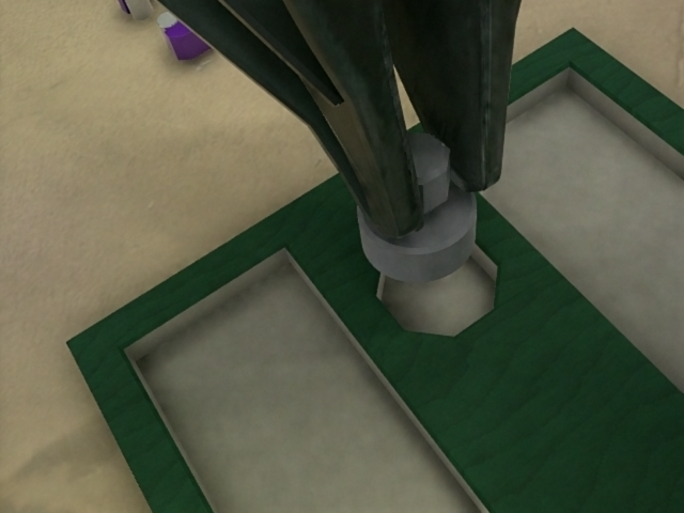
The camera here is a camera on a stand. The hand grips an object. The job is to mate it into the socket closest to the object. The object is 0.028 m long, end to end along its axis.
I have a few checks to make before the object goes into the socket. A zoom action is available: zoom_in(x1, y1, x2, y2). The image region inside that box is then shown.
zoom_in(320, 90, 620, 390)
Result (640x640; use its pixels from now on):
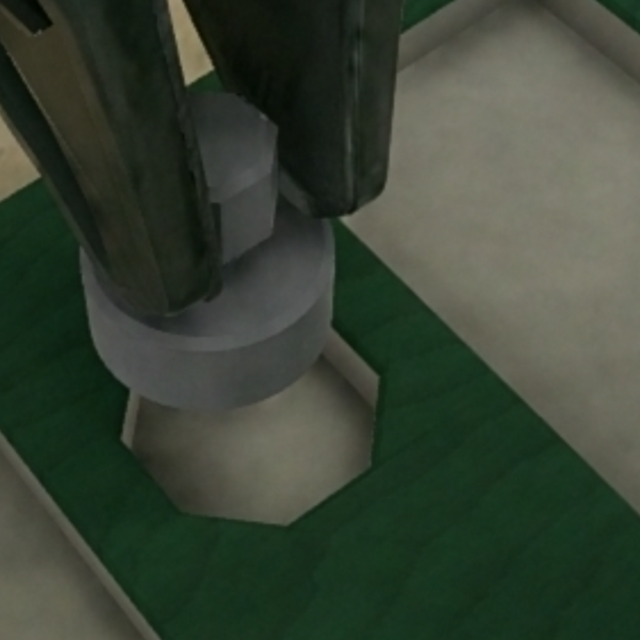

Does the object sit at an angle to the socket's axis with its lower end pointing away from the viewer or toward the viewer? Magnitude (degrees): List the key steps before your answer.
Lower end at (210, 316)
20 mm back along its center line: (202, 194)
If it were straight, that would be at (202, 208)
The difference has a component of 14.5 px away from the viewer
At about 8.29 px/mm, that's 14.5 / 8.29 = 1.7 mm
Its top leans asin(1.7 / 20) = 5° that way, so its lower end points toward the viewer
=> 5 degrees toward

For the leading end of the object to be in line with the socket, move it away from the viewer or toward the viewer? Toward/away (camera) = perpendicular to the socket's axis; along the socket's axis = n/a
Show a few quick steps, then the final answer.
Lower end at (210, 316), socket at (250, 403)
Gap along the axis ≈ 18.5 mm
Pushed straight in, it lands at (215, 398)
Its miss has a component of 6.8 px away from the viewer
Scale that way ≈ 7.41 px/mm
Offset = 6.8 / 7.41 = 0.9 mm
=> toward

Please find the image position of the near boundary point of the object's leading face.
(214, 416)

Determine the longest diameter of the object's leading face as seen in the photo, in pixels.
240

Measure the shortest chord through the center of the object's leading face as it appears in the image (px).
191

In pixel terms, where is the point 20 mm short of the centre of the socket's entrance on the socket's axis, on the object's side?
(247, 314)

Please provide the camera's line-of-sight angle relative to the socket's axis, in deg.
29

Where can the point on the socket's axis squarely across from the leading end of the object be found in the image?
(247, 321)

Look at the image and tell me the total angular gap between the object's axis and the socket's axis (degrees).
5
